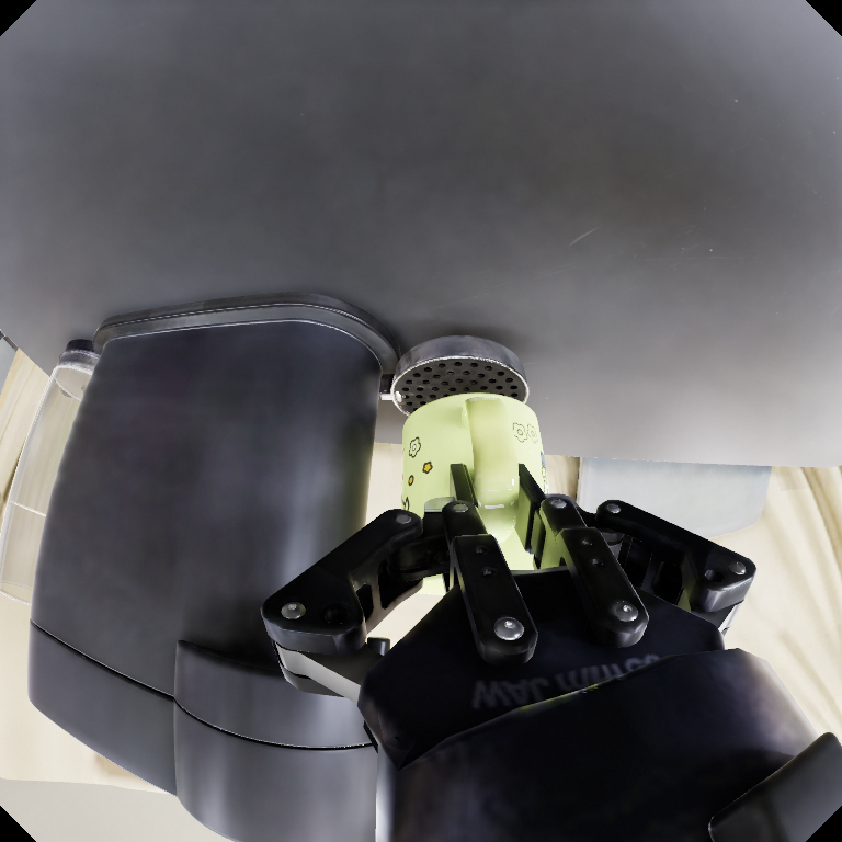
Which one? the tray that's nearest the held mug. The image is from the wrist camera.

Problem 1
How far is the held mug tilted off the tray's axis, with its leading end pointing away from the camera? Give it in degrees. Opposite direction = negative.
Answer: 4

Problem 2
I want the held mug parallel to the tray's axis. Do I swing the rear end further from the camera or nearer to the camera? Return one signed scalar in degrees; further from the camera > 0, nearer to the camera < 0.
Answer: 4

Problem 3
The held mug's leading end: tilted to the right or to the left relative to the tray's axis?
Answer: left

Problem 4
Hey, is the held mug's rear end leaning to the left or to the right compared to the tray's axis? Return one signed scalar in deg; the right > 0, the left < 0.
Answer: 4

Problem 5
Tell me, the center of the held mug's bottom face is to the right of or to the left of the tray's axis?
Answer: right

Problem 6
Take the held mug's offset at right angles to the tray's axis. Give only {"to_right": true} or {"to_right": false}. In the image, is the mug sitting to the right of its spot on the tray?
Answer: {"to_right": true}

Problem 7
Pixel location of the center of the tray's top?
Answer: (454, 397)

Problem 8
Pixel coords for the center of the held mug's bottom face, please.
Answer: (470, 430)

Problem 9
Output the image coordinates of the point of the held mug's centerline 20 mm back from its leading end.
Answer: (472, 459)

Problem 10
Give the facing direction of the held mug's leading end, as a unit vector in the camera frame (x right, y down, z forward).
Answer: [0.00, -0.86, 0.51]

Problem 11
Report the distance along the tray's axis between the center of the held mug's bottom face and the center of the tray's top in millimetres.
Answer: 23.4 mm

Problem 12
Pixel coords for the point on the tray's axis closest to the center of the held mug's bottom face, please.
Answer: (453, 430)

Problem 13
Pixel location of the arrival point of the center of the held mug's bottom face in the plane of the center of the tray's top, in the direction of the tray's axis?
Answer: (470, 397)

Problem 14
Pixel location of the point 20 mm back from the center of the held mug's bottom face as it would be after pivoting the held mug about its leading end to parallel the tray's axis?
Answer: (470, 460)
